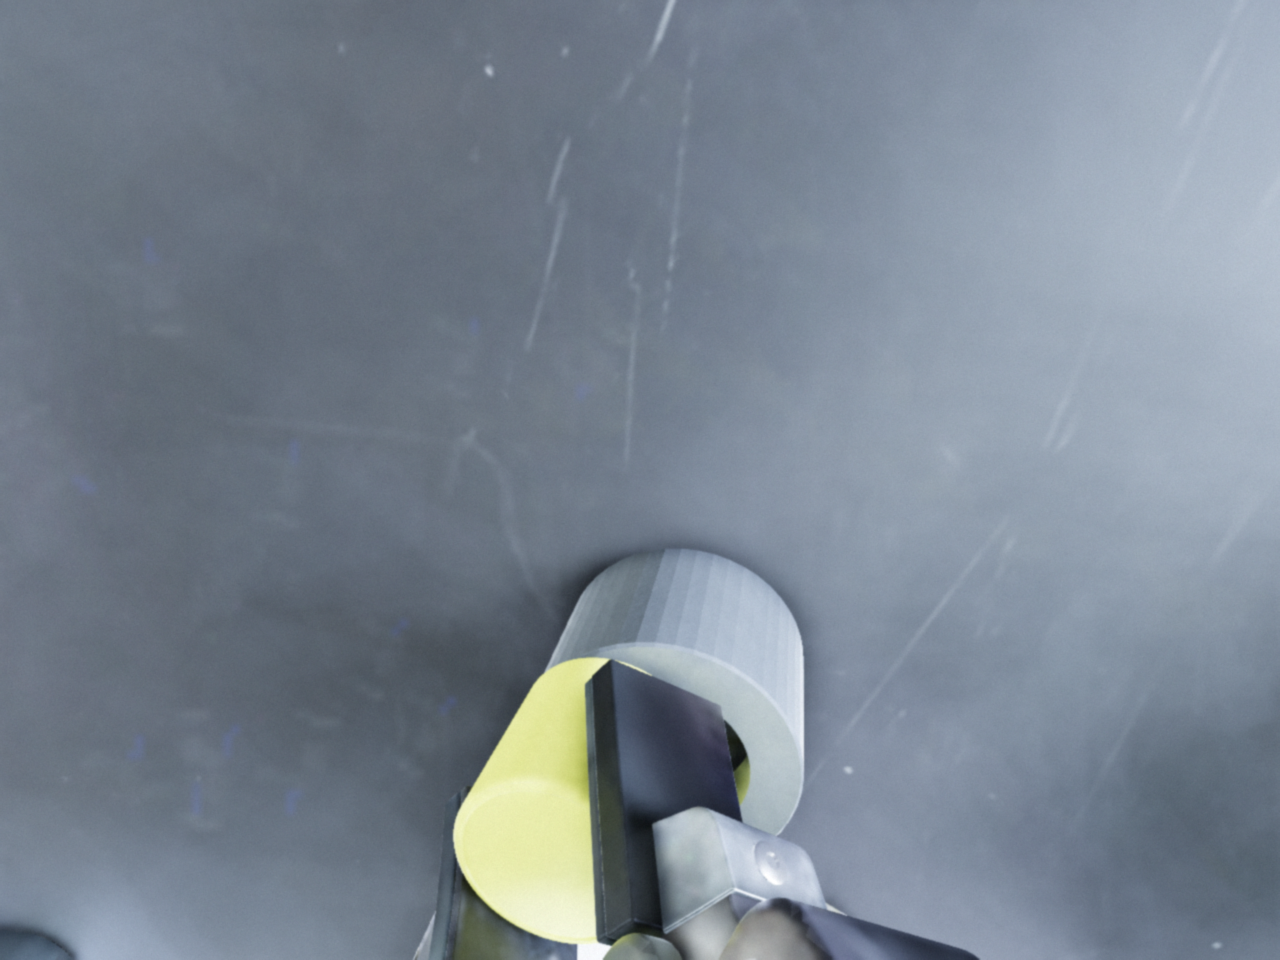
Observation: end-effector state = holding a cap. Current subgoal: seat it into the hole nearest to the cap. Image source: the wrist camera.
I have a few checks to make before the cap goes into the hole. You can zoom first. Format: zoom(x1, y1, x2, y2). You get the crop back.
zoom(330, 490, 790, 950)
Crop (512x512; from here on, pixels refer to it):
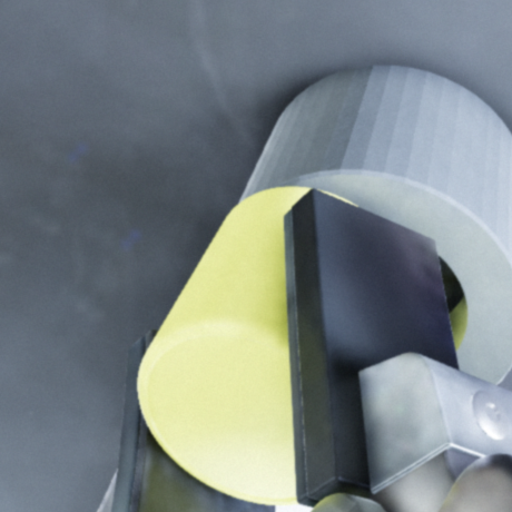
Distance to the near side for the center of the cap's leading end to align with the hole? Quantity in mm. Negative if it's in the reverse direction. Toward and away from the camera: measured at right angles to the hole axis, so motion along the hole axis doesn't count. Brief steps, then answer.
Leading end at x=310, y=270, hole at x=365, y=306
Gap along the axis ≈ 1.4 mm
Pushed straight in, it lands at x=312, y=264
Its miss has a component of 25.5 px to the near side
Scale that way ≈ 5.05 px/mm
Offset = 25.5 / 5.05 = 5.0 mm
=> -5.0
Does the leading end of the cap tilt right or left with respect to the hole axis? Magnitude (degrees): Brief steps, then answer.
Leading end at x=310, y=270
20 mm back along its center line: x=268, y=367
If it were straight, that would be at x=278, y=369
The difference has a component of 11.1 px left
At about 7.52 px/mm, that's 11.1 / 7.52 = 1.5 mm
Its back end leans asin(1.5 / 20) = 4° that way, so its leading end points right
=> Right, 4 degrees
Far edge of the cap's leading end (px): x=292, y=341
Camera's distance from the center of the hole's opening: 15.2 cm
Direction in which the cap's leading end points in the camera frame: [0.25, -0.37, 0.89]
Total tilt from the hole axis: 4 degrees
